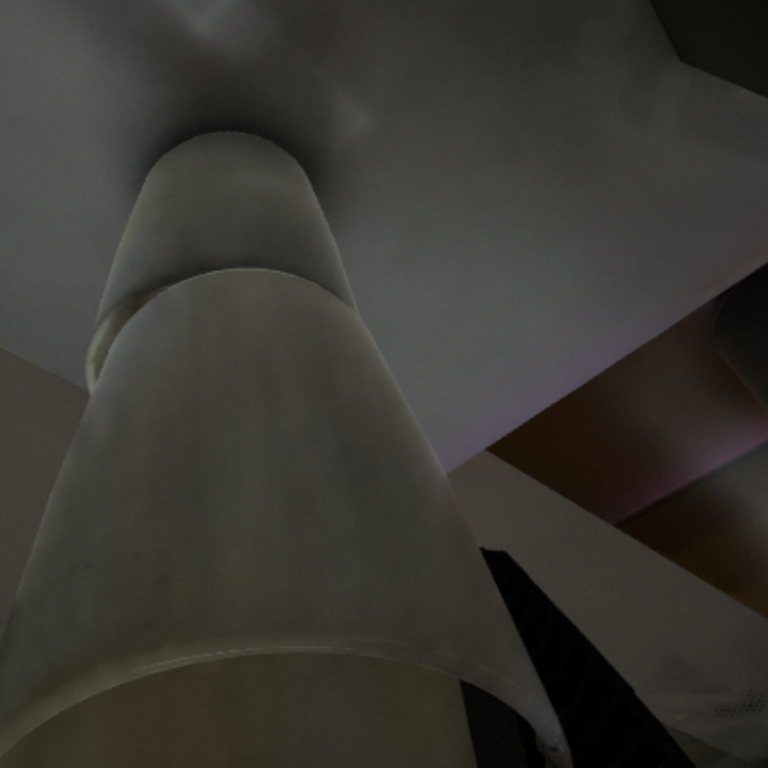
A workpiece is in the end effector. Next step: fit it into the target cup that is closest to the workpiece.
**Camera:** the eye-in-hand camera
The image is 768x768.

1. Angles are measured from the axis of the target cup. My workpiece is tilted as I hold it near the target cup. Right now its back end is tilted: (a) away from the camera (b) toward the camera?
b

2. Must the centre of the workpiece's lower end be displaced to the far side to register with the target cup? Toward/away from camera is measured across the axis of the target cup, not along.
yes

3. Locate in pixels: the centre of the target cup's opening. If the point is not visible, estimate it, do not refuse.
[229, 378]

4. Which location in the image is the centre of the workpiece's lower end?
[243, 377]

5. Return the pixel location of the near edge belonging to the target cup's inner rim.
[226, 274]

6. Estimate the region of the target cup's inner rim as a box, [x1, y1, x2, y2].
[94, 275, 362, 462]

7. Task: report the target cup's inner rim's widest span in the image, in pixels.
269

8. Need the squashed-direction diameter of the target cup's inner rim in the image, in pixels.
188

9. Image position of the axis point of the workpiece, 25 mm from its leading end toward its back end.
[247, 453]

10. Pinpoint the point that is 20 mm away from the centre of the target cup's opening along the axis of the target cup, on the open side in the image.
[230, 437]

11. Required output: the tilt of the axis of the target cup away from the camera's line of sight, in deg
48

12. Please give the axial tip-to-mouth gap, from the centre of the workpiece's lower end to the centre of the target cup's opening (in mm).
17

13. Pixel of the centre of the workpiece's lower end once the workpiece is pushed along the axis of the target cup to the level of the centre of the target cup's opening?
[241, 328]
